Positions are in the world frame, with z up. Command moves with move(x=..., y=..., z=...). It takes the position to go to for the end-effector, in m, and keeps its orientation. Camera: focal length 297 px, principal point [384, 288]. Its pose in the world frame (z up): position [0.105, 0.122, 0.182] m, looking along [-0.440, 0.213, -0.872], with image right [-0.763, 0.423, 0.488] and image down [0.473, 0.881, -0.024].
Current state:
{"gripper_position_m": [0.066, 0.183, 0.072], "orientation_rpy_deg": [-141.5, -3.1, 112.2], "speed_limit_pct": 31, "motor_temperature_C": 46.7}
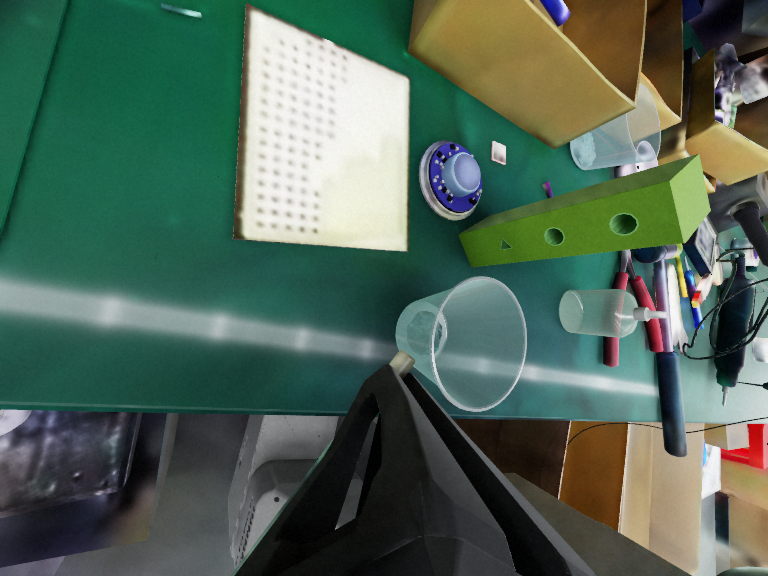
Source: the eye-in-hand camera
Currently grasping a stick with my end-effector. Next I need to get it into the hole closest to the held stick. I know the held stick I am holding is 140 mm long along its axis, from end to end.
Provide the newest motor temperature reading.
46.7 C

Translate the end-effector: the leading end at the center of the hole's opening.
move(x=-0.058, y=0.182, z=0.071)
